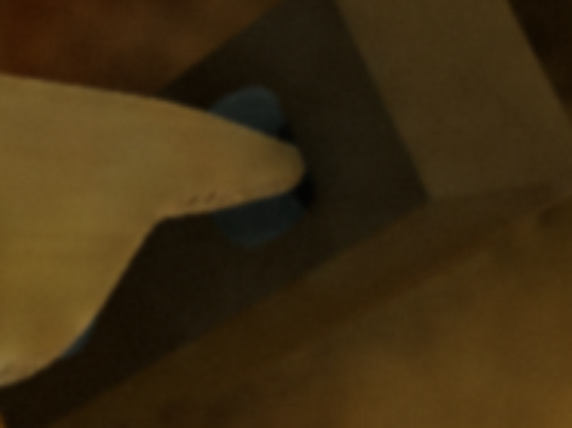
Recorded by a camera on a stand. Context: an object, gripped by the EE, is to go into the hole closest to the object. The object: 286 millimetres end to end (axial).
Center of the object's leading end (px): (284, 171)
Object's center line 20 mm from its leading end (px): (148, 161)
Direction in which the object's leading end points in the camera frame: [0.54, 0.09, 0.84]
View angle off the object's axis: 33 deg
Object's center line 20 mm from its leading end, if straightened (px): (143, 185)
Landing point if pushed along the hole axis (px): (293, 171)
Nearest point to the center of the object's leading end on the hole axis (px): (240, 167)

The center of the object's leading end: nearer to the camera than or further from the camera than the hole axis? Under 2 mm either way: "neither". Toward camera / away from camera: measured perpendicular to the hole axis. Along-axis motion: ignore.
Nearer

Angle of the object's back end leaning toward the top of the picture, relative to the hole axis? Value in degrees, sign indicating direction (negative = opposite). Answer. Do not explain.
+5

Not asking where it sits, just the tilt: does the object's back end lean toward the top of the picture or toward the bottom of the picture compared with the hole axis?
Up

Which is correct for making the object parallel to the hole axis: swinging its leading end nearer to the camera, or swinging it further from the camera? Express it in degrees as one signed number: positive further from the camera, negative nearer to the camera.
-2

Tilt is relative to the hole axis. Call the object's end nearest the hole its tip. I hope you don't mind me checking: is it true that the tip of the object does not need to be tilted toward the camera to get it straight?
No
